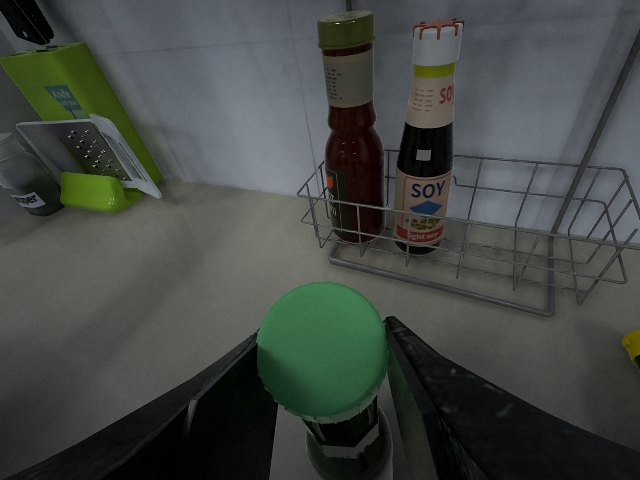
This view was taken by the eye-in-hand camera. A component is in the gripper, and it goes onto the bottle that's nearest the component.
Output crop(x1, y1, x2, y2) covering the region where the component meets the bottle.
crop(190, 230, 440, 480)
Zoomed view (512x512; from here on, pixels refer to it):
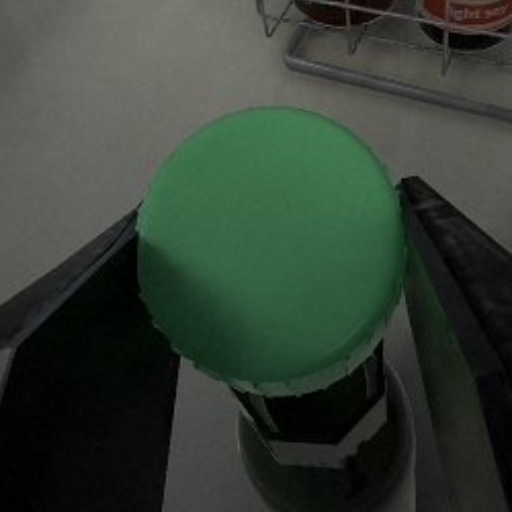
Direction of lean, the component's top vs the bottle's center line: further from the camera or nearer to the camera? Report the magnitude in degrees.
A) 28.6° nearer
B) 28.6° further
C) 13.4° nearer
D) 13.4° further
C
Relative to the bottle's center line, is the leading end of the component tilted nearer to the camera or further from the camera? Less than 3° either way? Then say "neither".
further
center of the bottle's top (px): (307, 354)
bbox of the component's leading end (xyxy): [162, 147, 402, 398]
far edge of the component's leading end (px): (251, 151)
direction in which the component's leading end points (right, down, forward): [0.13, 0.56, 0.82]
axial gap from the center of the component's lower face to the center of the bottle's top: 36.9 mm
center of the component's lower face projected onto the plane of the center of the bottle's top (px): (304, 354)
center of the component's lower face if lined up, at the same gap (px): (282, 260)
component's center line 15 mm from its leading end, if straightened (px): (266, 206)
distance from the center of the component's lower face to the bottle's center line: 0.4 mm
